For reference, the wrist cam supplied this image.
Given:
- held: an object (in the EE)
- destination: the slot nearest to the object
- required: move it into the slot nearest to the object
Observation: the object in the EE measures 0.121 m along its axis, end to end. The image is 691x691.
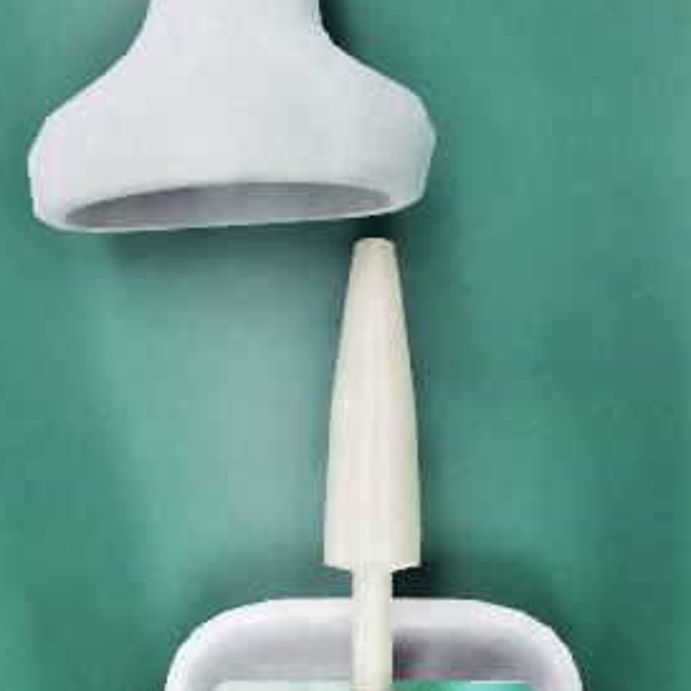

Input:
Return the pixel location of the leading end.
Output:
[374, 244]
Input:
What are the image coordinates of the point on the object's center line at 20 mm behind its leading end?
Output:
[372, 502]
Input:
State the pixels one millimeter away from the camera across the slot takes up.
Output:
4.2
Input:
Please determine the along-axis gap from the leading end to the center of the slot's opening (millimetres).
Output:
1.6 mm
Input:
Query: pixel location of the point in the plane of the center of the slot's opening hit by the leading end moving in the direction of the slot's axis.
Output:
[374, 225]
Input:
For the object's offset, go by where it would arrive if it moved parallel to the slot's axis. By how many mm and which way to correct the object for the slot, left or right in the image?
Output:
10.5 mm left
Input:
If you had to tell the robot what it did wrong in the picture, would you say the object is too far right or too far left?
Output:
I'd say it's too far right.
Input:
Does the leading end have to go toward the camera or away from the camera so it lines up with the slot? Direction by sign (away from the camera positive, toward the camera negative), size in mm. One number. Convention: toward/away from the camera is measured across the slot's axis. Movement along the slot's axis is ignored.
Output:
-5.6
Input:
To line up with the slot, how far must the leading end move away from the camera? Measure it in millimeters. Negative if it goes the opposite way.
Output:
-5.6
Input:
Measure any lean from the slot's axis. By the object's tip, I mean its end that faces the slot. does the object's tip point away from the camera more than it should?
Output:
yes
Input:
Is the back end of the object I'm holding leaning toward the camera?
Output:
Yes.
